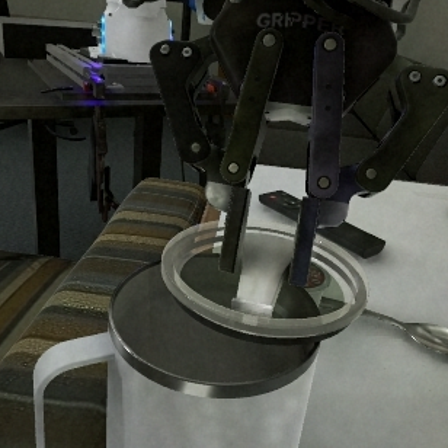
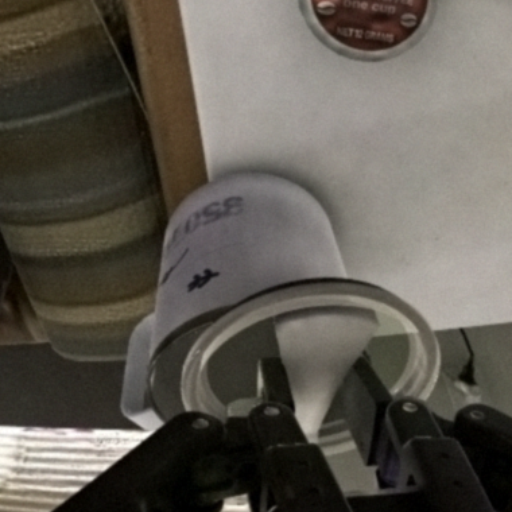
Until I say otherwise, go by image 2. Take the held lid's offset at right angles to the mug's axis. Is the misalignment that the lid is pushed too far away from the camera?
No
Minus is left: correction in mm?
-19.1 mm
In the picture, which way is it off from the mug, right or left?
right
